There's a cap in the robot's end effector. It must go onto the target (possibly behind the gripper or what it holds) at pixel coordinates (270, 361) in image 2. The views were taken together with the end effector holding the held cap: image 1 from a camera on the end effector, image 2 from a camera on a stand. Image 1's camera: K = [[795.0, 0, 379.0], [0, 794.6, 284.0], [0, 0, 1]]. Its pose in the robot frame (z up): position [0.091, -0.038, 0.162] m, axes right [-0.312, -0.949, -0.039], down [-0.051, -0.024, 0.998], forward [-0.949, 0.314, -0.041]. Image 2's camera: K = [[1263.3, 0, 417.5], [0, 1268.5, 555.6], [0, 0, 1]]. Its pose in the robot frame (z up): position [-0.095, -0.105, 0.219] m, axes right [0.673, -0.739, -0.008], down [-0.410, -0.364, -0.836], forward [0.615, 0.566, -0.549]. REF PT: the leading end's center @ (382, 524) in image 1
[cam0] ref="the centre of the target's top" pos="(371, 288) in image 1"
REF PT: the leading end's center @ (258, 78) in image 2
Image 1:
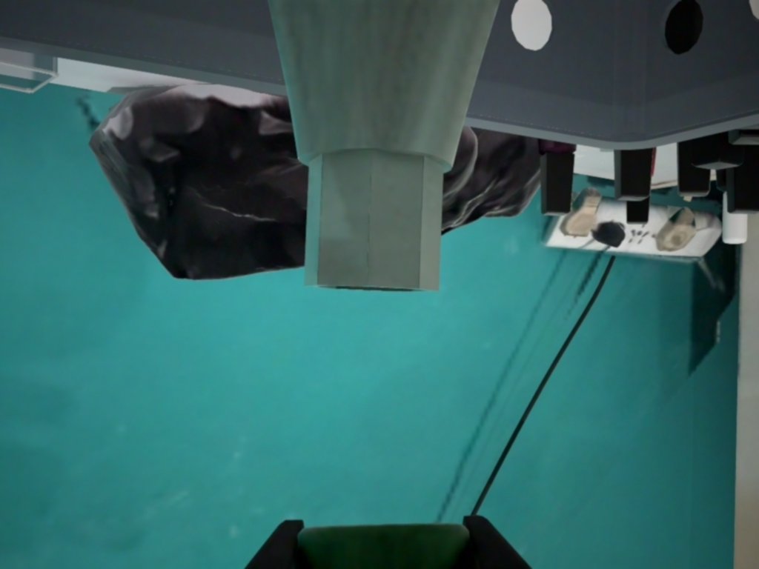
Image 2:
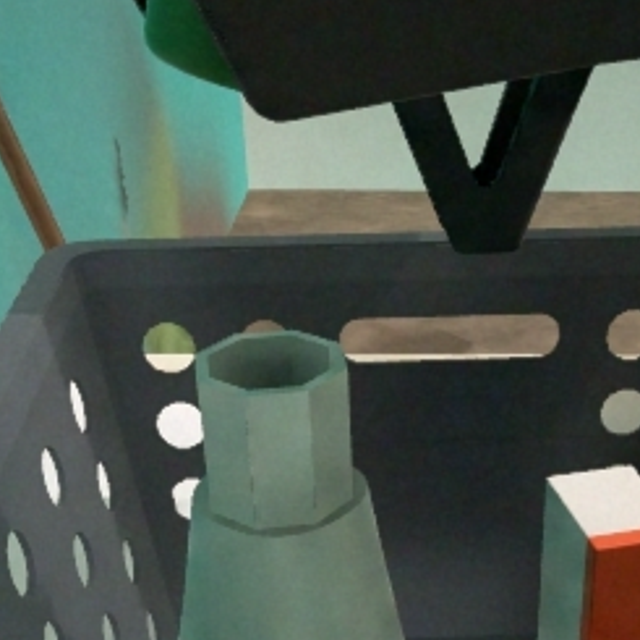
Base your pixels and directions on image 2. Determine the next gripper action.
Swing the cap's back end 15.3° to the left and 2.6° toward the viewer, pivoting on its leading end. Shift the cap 1.1 mm to the left and 2.6 mm away from the viewer. Then guide it straight on.
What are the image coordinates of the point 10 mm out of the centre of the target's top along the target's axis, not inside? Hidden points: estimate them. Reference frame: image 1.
(368, 363)
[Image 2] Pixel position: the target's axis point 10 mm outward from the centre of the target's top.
(263, 276)
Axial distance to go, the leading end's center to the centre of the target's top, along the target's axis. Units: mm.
31.2 mm
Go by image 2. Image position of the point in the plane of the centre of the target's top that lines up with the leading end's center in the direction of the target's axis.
(280, 370)
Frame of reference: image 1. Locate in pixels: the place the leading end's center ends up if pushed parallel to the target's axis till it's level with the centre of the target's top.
(391, 289)
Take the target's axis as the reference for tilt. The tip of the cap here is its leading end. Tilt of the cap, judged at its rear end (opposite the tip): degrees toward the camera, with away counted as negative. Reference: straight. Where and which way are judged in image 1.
15.2°
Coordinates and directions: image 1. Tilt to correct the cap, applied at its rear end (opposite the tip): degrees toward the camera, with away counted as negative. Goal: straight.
-15.2°
